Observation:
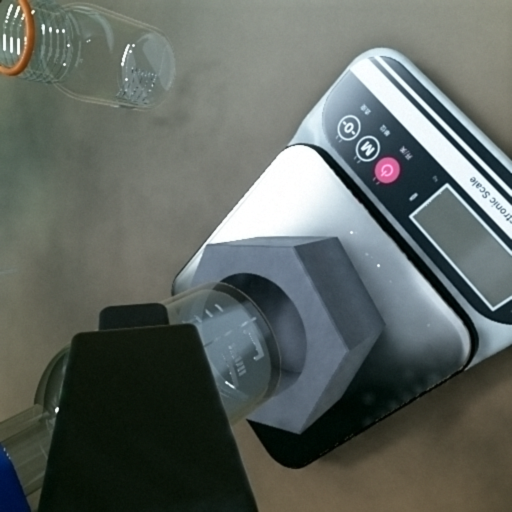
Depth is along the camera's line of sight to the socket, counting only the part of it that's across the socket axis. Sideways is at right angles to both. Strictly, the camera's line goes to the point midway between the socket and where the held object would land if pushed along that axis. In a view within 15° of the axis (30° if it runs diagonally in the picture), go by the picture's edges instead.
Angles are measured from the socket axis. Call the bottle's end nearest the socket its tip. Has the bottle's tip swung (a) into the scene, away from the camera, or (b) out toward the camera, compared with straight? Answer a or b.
b
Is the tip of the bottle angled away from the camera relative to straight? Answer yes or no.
no
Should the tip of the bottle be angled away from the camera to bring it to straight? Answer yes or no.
yes
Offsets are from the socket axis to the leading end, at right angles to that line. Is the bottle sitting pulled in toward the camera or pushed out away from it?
Pulled in toward the camera, 4.8 mm.
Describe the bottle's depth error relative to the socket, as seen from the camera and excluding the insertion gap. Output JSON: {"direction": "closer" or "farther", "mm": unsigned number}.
{"direction": "closer", "mm": 4.8}
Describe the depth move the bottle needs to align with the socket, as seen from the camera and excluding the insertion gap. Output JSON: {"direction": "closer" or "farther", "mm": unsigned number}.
{"direction": "farther", "mm": 4.8}
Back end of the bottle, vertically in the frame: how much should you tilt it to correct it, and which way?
4°, up
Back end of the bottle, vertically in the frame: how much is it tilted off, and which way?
4°, down
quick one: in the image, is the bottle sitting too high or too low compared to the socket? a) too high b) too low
a
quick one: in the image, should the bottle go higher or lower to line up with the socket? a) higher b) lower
b
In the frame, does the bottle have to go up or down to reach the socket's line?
It has to go down in the frame.
